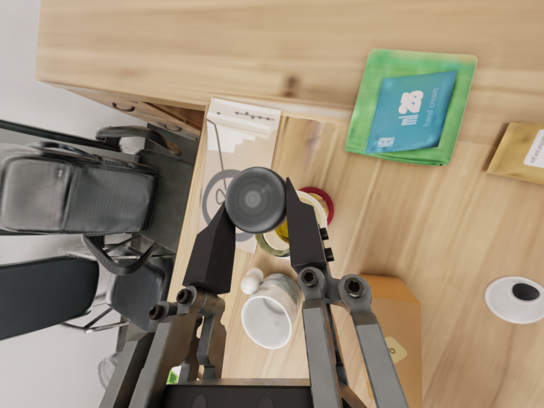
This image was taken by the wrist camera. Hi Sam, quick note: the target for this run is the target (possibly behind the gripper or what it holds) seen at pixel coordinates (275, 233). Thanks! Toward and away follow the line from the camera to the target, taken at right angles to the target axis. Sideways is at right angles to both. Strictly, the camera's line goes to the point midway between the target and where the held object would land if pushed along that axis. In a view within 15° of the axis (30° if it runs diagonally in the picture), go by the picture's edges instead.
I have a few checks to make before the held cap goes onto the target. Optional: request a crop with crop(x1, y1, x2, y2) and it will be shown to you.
crop(190, 120, 360, 290)
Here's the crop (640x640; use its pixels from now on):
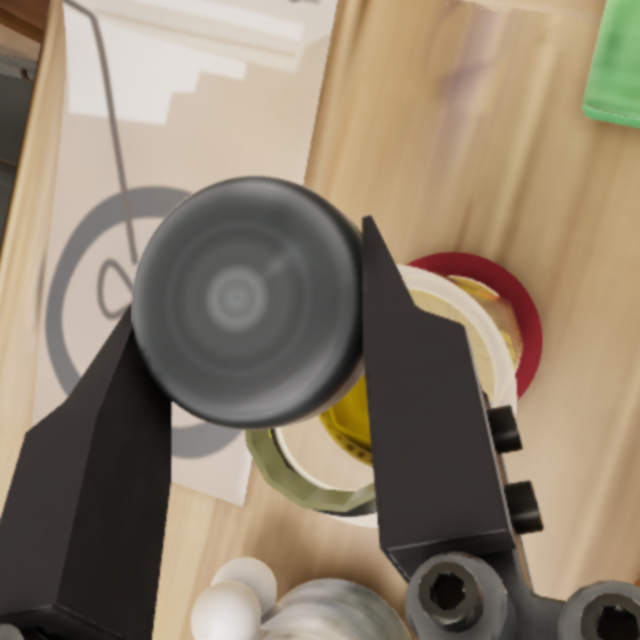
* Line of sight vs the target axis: 20.9 deg
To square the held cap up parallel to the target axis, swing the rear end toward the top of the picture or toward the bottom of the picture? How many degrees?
Down, 6.0 deg
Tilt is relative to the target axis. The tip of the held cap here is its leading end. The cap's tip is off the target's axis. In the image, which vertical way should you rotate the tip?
Up
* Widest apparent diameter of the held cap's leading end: 239 px
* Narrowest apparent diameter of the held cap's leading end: 222 px
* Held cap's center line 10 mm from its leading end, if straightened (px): (243, 308)
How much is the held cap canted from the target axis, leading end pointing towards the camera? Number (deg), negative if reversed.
-3.9
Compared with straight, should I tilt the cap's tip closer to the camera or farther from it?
Closer to the camera.
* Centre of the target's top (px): (322, 427)
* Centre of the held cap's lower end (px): (267, 306)
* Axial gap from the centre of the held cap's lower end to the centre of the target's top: 22.6 mm
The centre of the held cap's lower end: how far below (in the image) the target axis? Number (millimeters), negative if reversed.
-24.5
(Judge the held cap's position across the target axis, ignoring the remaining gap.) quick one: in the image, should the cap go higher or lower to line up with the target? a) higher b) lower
b
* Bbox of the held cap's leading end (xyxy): [161, 189, 384, 426]
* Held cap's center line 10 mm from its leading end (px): (244, 300)
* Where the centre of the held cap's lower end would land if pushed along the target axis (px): (309, 303)
